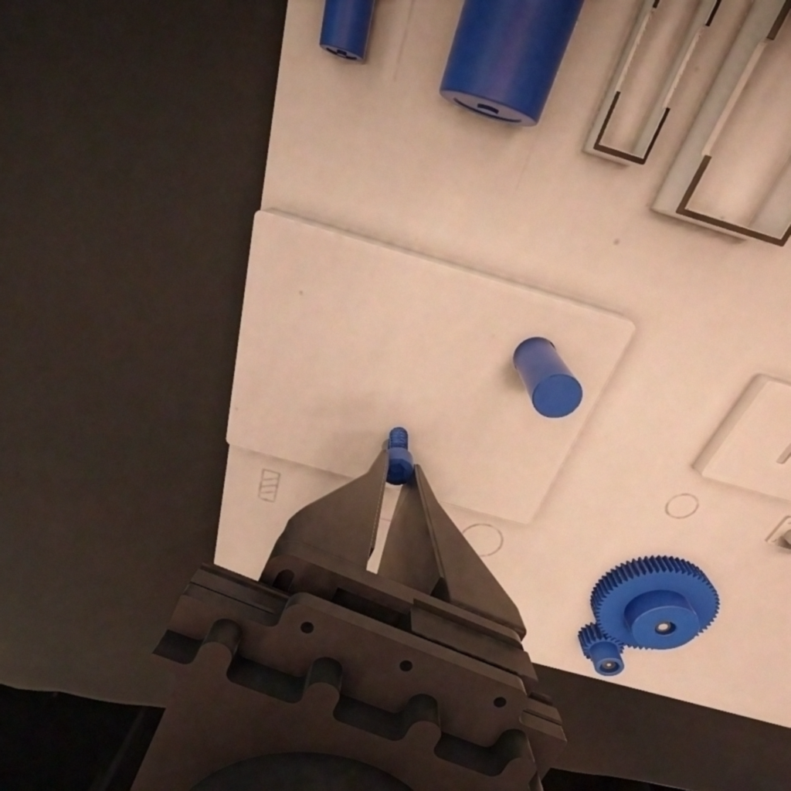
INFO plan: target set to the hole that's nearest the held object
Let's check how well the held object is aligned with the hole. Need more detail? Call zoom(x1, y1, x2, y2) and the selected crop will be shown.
zoom(370, 390, 470, 490)
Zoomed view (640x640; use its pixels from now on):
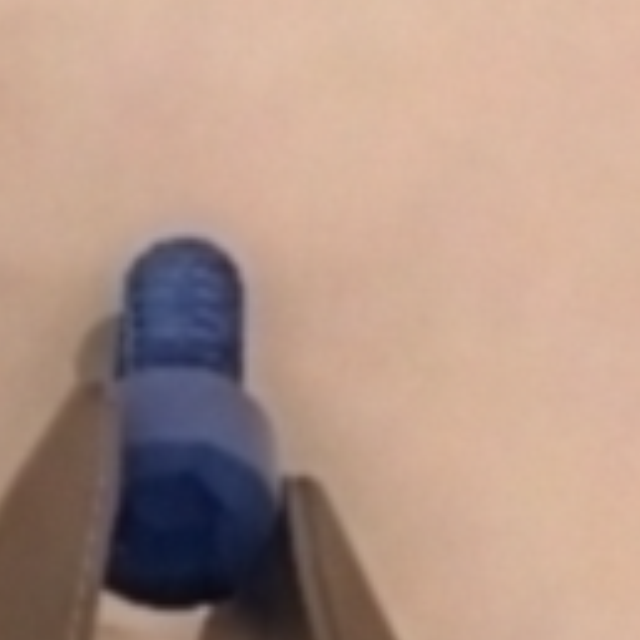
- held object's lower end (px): (184, 289)
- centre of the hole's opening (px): (140, 367)
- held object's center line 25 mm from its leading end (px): (175, 497)
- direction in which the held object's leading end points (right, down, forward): [0.03, -0.42, 0.90]
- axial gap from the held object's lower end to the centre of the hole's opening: 2.1 mm
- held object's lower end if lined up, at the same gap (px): (138, 384)
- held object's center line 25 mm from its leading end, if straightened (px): (157, 500)
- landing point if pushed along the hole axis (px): (186, 273)
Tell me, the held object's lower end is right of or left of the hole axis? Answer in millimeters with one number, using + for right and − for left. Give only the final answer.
2.3
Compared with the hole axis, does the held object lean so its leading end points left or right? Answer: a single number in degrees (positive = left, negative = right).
2.4
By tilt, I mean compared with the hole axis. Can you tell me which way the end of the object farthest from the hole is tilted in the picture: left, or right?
Right
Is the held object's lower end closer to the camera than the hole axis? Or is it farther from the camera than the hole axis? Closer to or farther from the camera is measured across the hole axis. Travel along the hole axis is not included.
closer
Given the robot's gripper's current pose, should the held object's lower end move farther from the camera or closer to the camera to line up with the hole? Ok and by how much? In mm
farther, 8.1 mm
